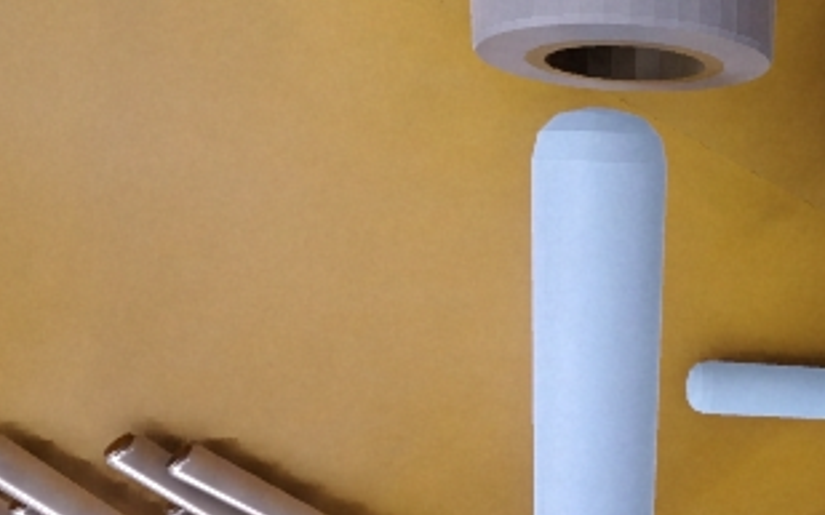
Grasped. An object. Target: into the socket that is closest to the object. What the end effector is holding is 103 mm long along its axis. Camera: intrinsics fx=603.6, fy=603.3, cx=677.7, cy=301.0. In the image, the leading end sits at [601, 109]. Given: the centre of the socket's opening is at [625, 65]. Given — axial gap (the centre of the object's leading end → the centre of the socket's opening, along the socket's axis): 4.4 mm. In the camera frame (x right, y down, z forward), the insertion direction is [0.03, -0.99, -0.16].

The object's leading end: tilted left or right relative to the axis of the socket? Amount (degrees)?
1 degree right
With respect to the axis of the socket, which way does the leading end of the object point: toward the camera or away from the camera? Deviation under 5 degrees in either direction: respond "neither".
neither
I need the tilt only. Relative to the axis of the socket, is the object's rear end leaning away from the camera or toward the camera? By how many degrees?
3 degrees away
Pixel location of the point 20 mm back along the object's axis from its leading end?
[598, 305]
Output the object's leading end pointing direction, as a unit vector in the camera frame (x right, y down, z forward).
[0.04, -0.98, -0.20]
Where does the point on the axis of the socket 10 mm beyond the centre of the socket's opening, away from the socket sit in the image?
[624, 167]
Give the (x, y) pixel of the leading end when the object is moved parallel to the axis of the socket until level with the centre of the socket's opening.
[601, 62]
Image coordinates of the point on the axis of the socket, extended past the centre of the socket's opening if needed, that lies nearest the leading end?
[625, 111]
